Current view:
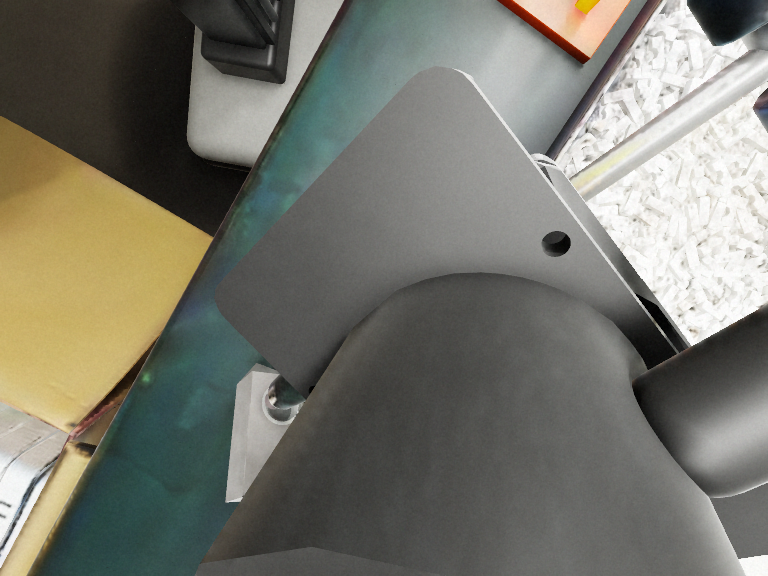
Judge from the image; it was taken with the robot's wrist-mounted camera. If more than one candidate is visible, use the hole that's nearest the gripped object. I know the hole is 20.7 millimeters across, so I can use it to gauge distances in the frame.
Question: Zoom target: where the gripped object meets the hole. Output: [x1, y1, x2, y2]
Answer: [210, 360, 310, 460]
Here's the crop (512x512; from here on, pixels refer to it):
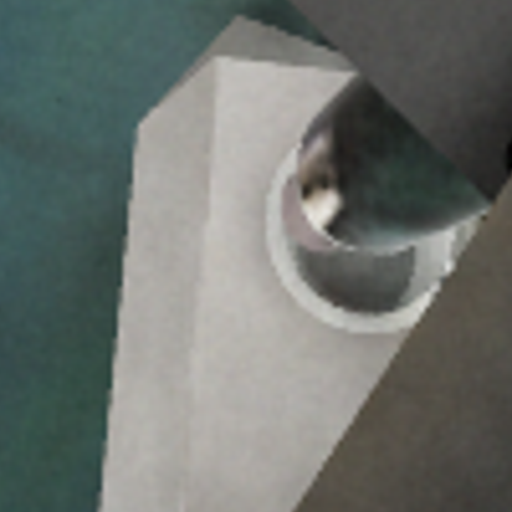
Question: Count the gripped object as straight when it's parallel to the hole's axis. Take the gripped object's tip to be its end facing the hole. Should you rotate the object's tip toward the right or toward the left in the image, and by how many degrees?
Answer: Toward the right, 10°
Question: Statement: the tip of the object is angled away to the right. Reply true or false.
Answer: false
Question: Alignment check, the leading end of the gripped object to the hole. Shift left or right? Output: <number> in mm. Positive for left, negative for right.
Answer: -8
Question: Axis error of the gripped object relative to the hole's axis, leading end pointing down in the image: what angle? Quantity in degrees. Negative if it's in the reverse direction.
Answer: 9
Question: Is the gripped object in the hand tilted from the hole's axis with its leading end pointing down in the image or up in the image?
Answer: down
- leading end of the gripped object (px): (314, 212)
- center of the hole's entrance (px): (370, 222)
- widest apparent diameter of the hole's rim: 183 px
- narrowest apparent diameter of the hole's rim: 170 px
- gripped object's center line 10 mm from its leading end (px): (366, 177)
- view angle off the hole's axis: 27 degrees
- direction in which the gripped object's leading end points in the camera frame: [-0.71, 0.53, 0.47]
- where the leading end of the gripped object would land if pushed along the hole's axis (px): (303, 220)
